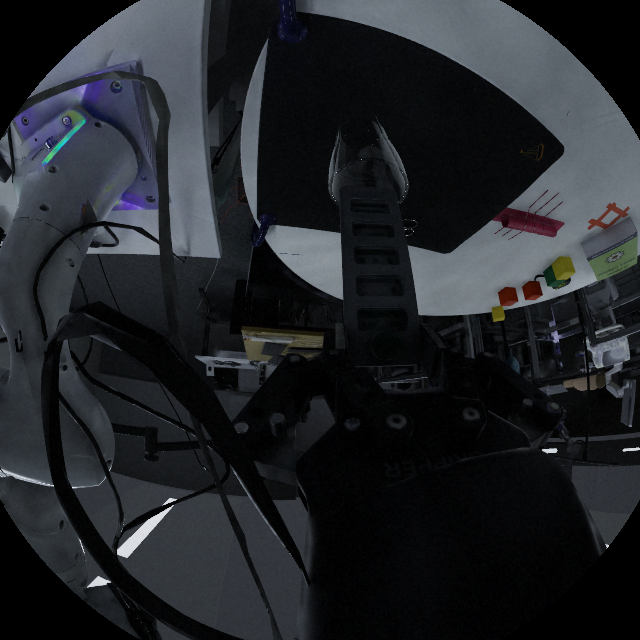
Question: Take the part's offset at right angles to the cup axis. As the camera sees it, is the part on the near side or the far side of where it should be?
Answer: the near side
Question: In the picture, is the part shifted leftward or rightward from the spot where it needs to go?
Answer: It's shifted leftward.
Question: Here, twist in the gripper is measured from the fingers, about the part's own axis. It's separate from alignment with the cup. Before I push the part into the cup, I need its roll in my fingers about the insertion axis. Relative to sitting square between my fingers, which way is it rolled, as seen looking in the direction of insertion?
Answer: Clockwise
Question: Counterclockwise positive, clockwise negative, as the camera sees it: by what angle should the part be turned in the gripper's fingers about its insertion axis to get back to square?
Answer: 3°
